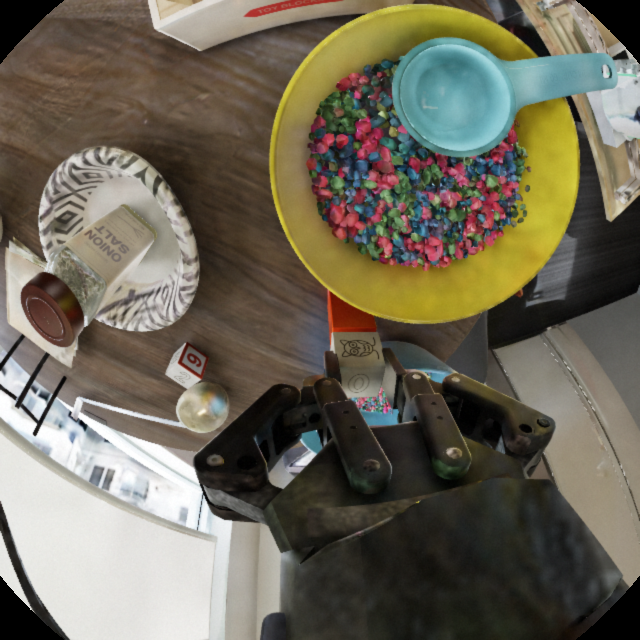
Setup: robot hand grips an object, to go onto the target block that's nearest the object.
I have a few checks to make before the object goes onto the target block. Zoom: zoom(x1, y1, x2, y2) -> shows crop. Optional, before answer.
zoom(310, 280, 420, 390)
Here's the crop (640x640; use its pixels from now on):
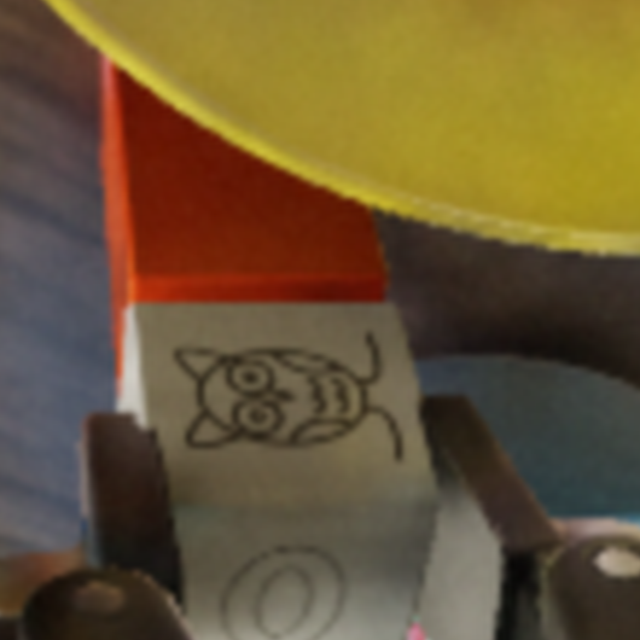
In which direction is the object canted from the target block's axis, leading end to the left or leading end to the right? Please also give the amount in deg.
Left, 1 deg
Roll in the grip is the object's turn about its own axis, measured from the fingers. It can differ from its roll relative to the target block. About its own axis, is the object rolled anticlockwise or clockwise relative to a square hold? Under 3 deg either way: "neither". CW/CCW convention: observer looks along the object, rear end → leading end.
neither
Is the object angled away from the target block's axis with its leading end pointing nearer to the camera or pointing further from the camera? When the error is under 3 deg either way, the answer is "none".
none
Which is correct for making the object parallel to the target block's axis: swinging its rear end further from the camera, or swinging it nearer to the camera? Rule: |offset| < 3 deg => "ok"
ok
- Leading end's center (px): x=248, y=396
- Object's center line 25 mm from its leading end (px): x=277, y=567
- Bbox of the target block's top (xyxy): [121, 275, 392, 463]
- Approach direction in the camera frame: [-0.02, -0.63, 0.77]
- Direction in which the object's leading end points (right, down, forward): [-0.04, -0.63, 0.77]
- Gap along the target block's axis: 1.7 mm
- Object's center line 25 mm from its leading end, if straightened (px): x=273, y=567
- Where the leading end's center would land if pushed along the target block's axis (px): x=247, y=385
